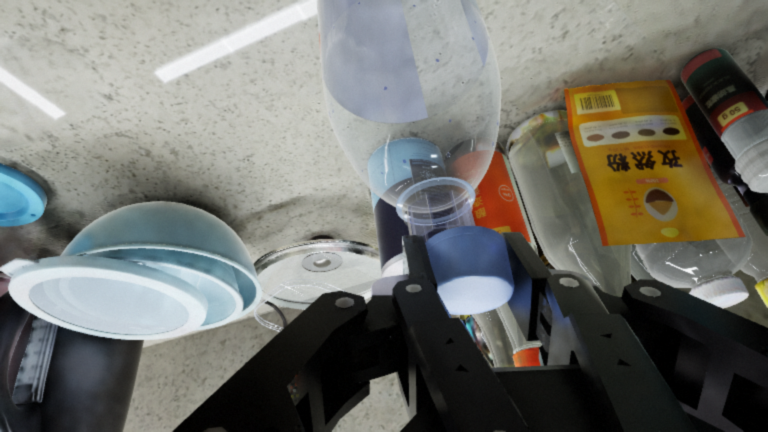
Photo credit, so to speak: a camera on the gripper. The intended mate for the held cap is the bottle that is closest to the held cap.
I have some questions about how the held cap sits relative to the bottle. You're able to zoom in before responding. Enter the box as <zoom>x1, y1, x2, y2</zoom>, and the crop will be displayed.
<zoom>390, 180, 560, 350</zoom>
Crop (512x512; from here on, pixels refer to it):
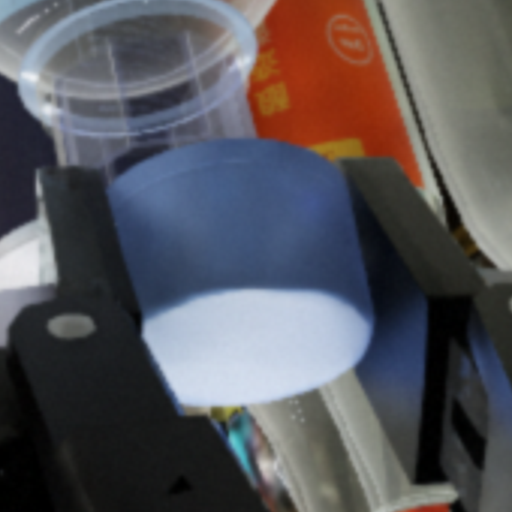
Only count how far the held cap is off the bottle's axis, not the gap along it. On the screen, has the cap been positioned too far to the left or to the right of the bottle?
It has been positioned too far to the right.
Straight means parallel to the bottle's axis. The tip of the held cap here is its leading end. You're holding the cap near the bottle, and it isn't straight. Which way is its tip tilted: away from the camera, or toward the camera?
away
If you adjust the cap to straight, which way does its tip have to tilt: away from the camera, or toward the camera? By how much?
Toward the camera, 5 degrees
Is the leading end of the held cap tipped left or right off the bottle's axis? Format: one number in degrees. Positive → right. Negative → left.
4
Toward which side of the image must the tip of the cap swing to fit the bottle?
Left
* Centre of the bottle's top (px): [163, 187]
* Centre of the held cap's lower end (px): [220, 211]
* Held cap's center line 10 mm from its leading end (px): [231, 284]
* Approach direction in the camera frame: [-0.12, -0.83, 0.54]
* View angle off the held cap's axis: 58°
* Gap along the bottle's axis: 5 mm
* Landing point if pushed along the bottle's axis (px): [211, 177]
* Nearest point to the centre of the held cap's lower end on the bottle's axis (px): [170, 221]
